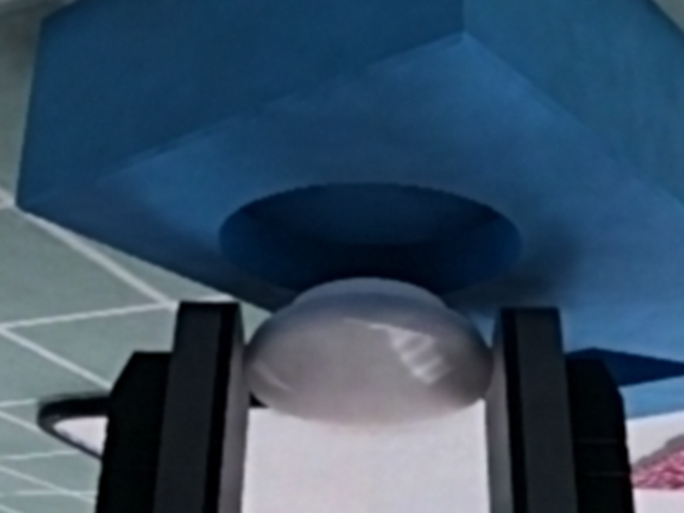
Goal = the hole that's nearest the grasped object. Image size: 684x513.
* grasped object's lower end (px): (368, 318)
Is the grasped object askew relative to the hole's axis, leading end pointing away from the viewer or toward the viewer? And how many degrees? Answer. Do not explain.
9 deg away
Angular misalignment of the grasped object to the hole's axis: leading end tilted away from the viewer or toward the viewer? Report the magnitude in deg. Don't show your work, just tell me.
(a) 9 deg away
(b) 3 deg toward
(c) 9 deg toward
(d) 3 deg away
a
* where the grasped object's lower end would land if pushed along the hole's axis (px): (368, 299)
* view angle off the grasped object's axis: 62 deg
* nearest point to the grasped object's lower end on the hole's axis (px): (369, 267)
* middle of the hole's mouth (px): (369, 247)
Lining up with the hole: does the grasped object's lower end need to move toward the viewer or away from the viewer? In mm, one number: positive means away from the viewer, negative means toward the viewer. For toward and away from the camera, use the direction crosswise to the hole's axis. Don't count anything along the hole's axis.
-17
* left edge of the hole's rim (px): (218, 244)
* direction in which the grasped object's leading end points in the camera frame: [-0.01, -0.91, 0.42]
